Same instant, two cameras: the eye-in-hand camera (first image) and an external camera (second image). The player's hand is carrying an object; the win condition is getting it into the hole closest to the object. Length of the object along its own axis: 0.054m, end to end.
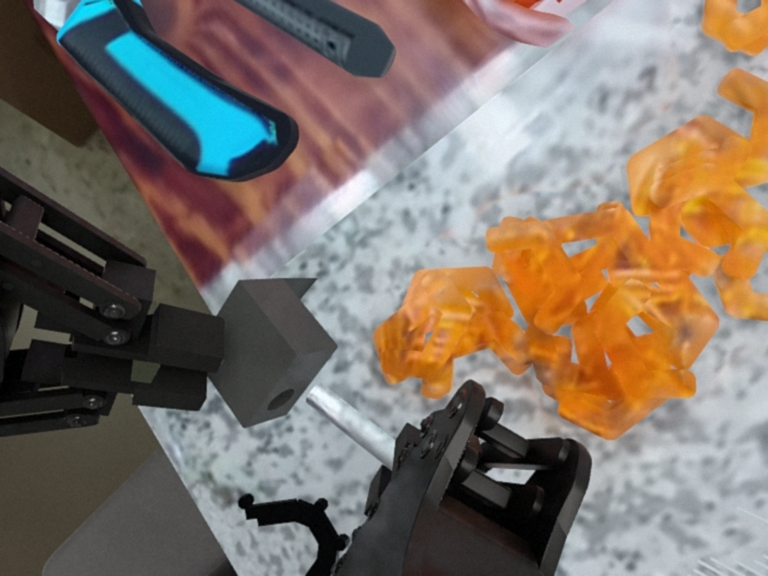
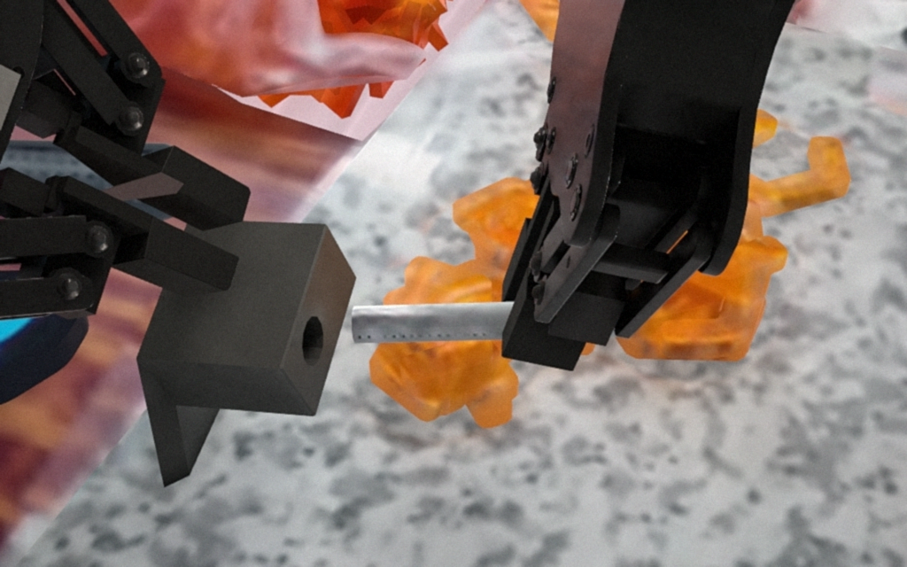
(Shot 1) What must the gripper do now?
Tilt the object's tail end 13.2 deg left, pivoting on its leading end. Shift the object 10 mm left. Then guide it straight in.

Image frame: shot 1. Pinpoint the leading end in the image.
(314, 392)

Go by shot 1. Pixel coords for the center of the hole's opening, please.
(280, 399)

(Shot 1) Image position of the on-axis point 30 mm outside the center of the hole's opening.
(336, 474)

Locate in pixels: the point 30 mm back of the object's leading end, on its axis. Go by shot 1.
(387, 450)

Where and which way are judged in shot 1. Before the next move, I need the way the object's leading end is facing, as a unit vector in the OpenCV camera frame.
[-0.78, -0.53, 0.32]

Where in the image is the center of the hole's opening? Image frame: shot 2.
(312, 341)

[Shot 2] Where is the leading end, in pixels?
(355, 324)

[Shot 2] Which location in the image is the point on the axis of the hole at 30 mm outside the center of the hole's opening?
(451, 350)

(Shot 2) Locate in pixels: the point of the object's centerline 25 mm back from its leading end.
(474, 321)

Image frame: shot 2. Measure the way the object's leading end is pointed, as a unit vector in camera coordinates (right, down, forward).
[-0.99, 0.03, 0.12]

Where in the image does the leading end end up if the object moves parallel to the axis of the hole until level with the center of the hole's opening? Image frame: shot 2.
(331, 323)

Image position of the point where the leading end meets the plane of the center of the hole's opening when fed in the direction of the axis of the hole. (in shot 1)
(304, 380)

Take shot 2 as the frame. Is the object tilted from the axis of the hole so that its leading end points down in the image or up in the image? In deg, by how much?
down, 4.9 deg
